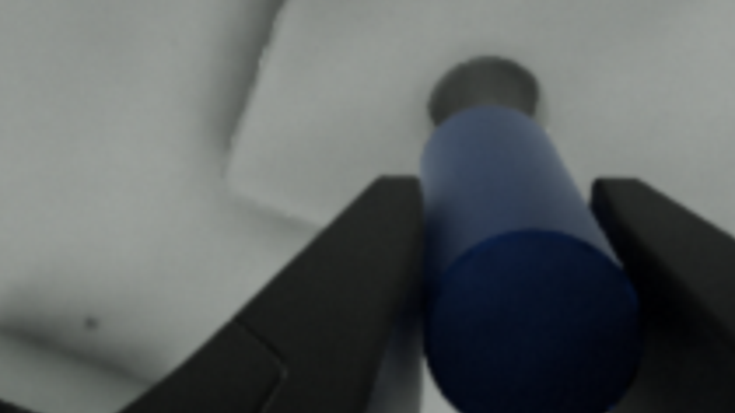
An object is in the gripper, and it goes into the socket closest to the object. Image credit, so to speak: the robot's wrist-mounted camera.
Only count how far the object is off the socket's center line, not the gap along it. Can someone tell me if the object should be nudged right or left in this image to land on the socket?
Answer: It should be nudged right.
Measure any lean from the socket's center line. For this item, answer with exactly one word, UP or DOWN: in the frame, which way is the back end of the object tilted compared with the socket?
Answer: UP
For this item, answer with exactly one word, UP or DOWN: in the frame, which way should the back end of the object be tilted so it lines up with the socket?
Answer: DOWN
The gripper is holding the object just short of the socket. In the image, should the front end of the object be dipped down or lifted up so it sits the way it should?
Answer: up
